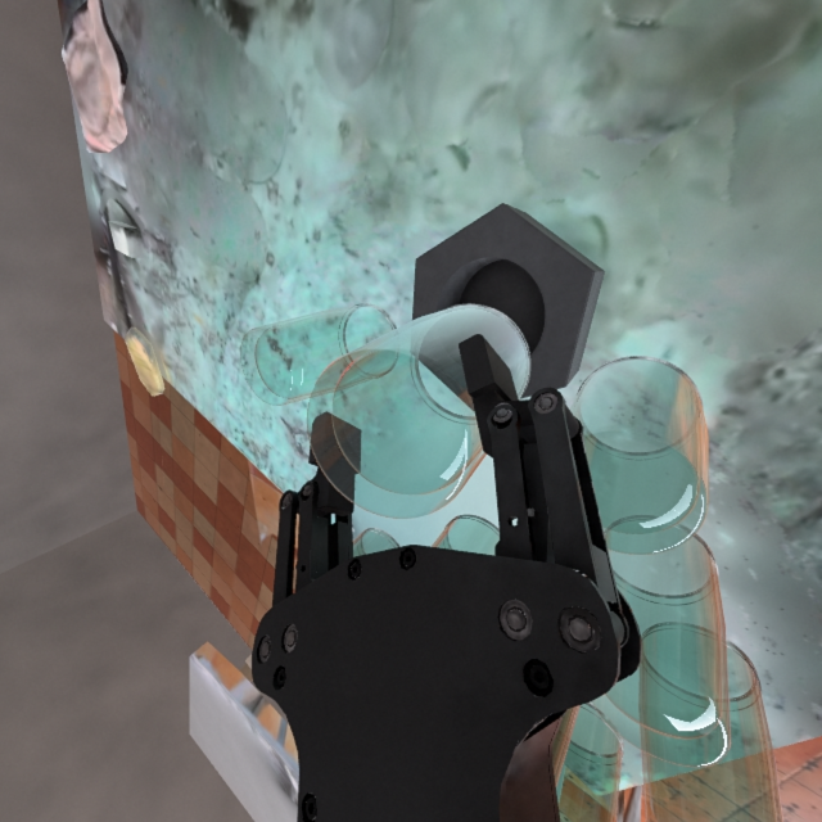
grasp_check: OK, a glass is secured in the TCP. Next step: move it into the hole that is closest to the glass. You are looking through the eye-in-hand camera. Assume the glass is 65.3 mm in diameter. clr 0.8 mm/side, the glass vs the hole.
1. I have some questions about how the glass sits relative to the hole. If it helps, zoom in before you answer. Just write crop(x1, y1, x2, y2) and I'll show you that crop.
crop(270, 90, 710, 530)
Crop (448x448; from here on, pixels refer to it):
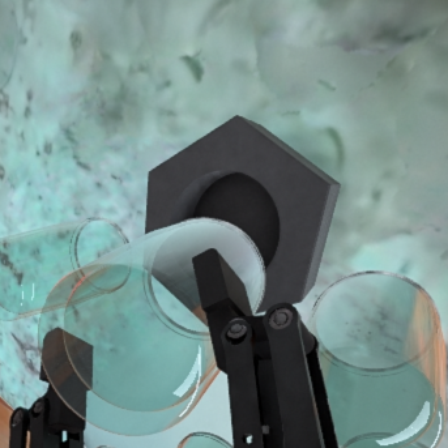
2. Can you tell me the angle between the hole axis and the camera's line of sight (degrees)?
22
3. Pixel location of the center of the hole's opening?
(219, 233)
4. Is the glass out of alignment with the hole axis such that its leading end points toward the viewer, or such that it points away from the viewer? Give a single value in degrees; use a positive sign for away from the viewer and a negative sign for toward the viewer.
11
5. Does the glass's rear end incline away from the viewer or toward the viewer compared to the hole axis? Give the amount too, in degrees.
11° toward
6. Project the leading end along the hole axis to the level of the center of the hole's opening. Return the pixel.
(220, 270)
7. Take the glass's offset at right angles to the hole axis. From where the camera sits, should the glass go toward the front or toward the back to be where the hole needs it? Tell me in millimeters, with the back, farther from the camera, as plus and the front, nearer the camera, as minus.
-7.8 mm
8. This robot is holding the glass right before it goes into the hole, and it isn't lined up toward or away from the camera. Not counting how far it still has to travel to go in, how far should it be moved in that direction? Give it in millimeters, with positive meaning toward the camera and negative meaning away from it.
+7.8 mm
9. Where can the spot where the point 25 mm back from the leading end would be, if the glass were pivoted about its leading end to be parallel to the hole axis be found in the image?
(182, 290)
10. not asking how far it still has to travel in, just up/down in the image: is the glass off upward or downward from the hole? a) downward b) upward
a
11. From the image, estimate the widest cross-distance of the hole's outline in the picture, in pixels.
119
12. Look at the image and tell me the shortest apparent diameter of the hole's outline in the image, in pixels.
110
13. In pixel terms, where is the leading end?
(203, 279)
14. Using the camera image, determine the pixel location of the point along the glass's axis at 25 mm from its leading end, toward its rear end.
(191, 289)
